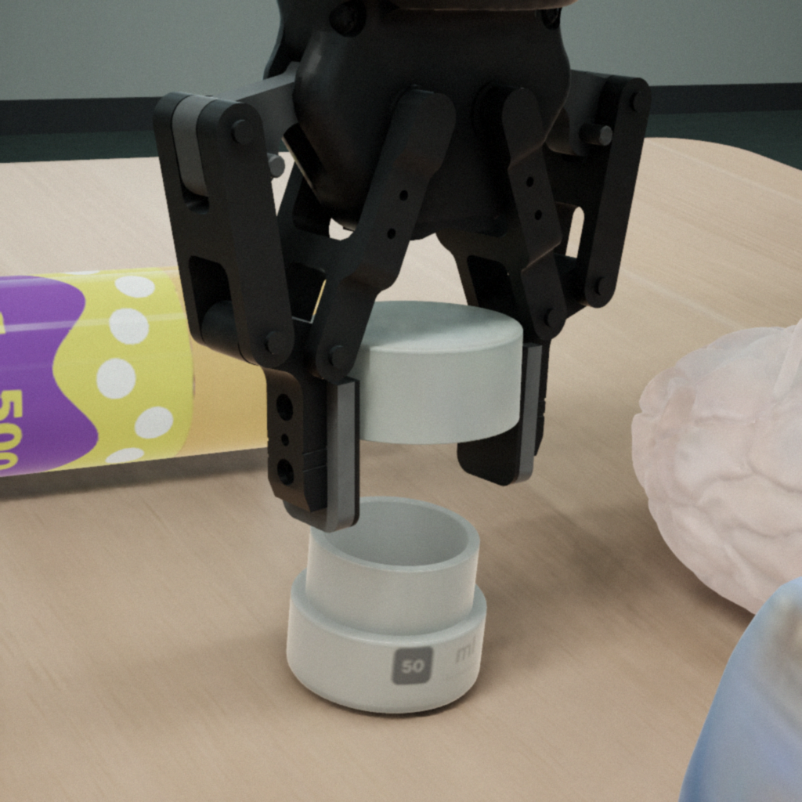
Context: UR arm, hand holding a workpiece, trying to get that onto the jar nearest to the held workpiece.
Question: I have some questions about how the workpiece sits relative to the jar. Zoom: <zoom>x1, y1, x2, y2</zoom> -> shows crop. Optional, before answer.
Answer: <zoom>290, 200, 710, 620</zoom>
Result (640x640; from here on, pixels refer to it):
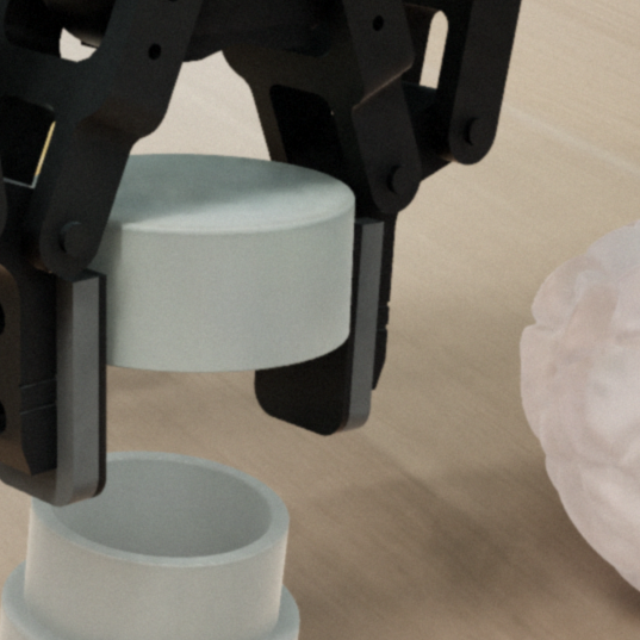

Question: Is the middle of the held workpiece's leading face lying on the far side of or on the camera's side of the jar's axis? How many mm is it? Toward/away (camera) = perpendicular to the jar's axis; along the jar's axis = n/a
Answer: 5 mm to the camera's side

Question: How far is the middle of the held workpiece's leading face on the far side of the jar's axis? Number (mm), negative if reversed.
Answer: -5

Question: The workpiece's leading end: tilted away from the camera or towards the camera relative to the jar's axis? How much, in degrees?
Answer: 6 deg towards

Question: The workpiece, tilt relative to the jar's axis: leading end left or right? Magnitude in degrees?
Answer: 4 deg right
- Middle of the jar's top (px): (160, 504)
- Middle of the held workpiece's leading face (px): (186, 325)
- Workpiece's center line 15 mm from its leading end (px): (188, 236)
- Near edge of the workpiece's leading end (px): (180, 373)
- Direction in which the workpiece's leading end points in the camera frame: [-0.02, 0.96, 0.27]
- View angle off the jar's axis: 64 deg
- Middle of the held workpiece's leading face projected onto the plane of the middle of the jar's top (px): (167, 517)
